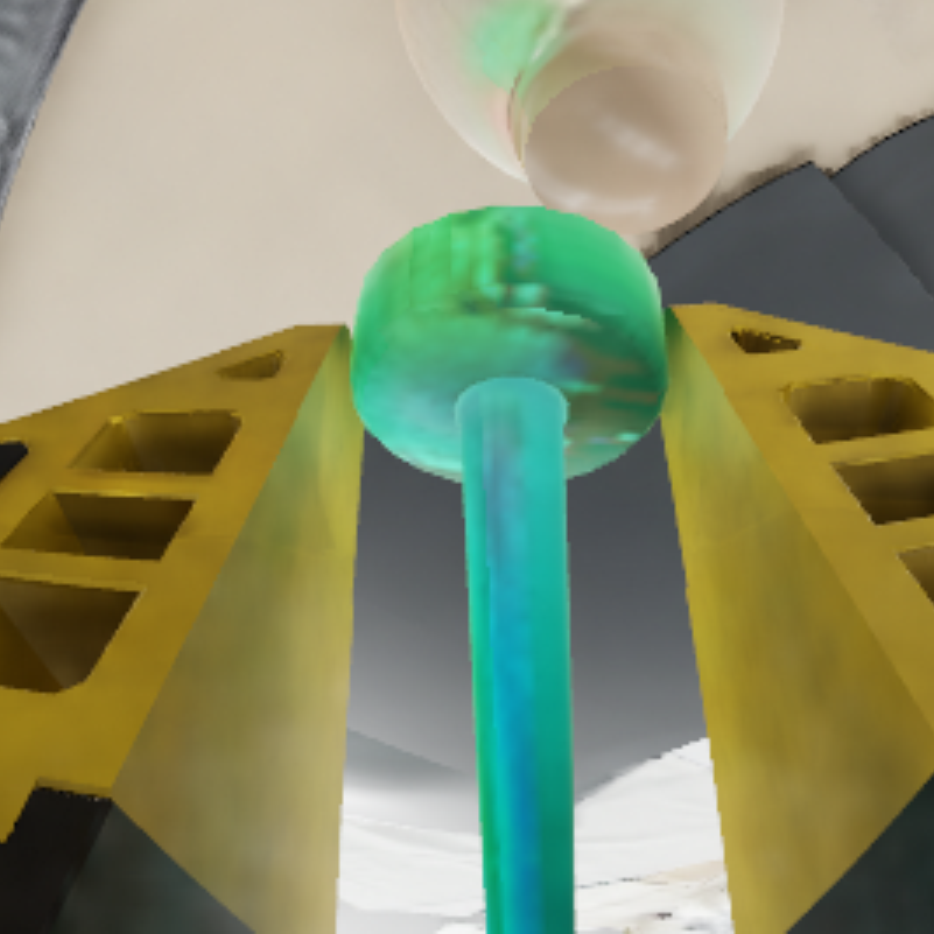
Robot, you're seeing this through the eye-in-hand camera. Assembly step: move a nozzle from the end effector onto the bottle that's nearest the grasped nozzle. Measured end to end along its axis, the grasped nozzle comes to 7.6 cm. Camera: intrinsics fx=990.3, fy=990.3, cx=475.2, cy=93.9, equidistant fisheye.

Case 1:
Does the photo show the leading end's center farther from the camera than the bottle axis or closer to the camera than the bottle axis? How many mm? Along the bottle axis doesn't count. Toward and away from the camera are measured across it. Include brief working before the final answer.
Leading end at x=508, y=314, bottle at x=626, y=156
Gap along the axis ≈ 19.4 mm
Pushed straight on, it lands at x=506, y=204
Its miss has a component of 34.2 px farther from the camera
Scale that way ≈ 6.81 px/mm
Offset = 34.2 / 6.81 = 5.0 mm
Answer: farther, 5.0 mm

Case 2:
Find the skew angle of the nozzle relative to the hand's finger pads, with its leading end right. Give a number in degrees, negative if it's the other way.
+1

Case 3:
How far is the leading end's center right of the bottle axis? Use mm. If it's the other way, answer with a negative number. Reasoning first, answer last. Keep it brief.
Leading end at x=508, y=314, bottle at x=626, y=156
Gap along the axis ≈ 19.4 mm
Pushed straight on, it lands at x=506, y=204
Its miss has a component of 124.7 px left
Scale that way ≈ 8.4 px/mm
Offset = 124.7 / 8.4 = 14.8 mm
Answer: -14.8

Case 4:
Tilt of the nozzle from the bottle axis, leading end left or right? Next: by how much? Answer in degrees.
0°

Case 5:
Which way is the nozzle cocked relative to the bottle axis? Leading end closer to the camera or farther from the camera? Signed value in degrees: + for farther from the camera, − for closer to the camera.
-4

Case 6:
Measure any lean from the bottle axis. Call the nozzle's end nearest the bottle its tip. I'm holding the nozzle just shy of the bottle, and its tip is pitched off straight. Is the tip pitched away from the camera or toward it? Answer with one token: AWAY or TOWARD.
TOWARD
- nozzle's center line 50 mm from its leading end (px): x=517, y=787
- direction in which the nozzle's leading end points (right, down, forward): [0.01, -0.57, 0.82]
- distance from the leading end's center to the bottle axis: 15.7 mm
